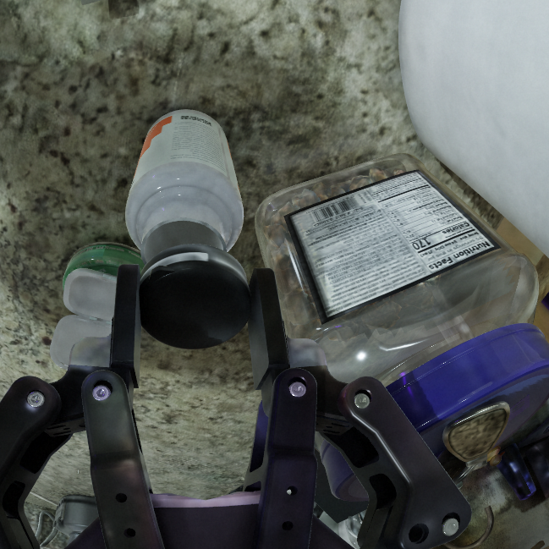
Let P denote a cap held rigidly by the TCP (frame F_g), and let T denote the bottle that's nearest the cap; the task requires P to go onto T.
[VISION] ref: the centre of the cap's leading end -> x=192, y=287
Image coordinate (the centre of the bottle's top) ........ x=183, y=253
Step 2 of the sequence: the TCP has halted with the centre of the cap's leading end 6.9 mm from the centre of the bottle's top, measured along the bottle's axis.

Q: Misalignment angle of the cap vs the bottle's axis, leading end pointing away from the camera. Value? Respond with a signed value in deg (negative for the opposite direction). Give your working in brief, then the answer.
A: Leading end at x=192, y=287
10 mm back along its center line: x=193, y=305
If it were straight, that would be at x=193, y=306
The difference has a component of 1.2 px closer to the camera
At about 1.96 px/mm, that's 1.2 / 1.96 = 0.6 mm
Its back end leans asin(0.6 / 10) = 3° that way, so its leading end points farther from the camera
=> 3
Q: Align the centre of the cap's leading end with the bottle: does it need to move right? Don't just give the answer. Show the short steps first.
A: Leading end at x=192, y=287, bottle at x=183, y=253
Gap along the axis ≈ 6.9 mm
Pushed straight on, it lands at x=192, y=275
Its miss has a component of 9.3 px right
Scale that way ≈ 2.68 px/mm
Offset = 9.3 / 2.68 = 3.5 mm
=> no
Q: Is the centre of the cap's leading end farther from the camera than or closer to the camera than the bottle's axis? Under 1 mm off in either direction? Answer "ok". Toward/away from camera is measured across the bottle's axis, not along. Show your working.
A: Leading end at x=192, y=287, bottle at x=183, y=253
Gap along the axis ≈ 6.9 mm
Pushed straight on, it lands at x=192, y=275
Its miss has a component of 21.9 px farther from the camera
Scale that way ≈ 2.03 px/mm
Offset = 21.9 / 2.03 = 10.8 mm
=> farther
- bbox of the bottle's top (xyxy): [140, 217, 226, 285]
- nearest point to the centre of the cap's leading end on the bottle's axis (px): x=183, y=265
